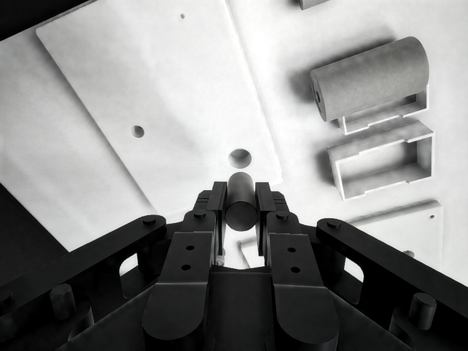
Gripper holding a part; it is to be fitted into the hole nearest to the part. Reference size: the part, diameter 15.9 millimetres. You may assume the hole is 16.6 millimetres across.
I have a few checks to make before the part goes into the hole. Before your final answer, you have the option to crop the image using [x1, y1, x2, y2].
[120, 100, 310, 290]
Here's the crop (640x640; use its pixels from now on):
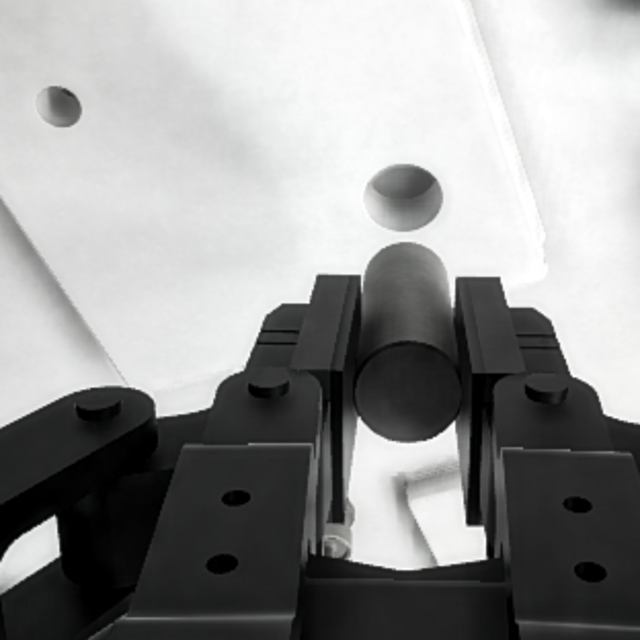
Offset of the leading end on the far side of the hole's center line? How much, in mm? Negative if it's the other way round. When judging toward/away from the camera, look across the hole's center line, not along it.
-0.2
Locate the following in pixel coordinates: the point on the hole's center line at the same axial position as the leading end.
(406, 282)
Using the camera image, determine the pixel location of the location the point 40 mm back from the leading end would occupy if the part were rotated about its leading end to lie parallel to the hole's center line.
(411, 432)
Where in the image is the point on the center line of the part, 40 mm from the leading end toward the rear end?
(407, 367)
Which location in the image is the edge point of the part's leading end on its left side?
(363, 283)
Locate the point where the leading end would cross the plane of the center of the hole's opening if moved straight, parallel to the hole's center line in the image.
(402, 198)
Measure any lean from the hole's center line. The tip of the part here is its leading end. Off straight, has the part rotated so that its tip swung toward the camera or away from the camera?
Away from the camera
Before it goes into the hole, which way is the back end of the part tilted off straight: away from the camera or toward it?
The back end is tilted 16.9° toward the camera.
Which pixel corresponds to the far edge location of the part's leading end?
(407, 321)
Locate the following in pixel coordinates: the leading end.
(405, 281)
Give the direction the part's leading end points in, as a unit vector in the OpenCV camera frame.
[0.01, -0.30, 0.95]
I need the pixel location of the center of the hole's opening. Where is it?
(403, 199)
